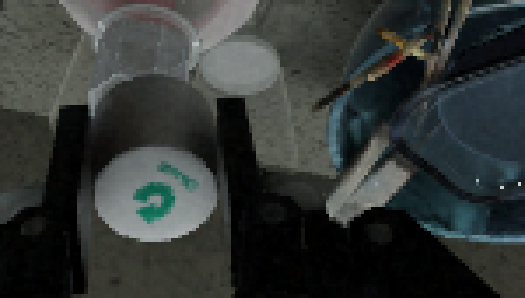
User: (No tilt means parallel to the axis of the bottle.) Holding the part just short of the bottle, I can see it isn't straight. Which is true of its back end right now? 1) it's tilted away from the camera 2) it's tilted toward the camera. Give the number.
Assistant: 2
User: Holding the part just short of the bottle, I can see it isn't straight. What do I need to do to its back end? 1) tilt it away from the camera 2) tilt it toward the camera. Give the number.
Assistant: 1
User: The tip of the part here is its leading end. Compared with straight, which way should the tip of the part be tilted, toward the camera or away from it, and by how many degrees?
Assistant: Toward the camera, 14.3°
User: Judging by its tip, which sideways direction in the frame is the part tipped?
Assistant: Left
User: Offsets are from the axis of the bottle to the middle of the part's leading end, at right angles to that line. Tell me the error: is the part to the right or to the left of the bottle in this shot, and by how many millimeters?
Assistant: To the right, 5 millimeters
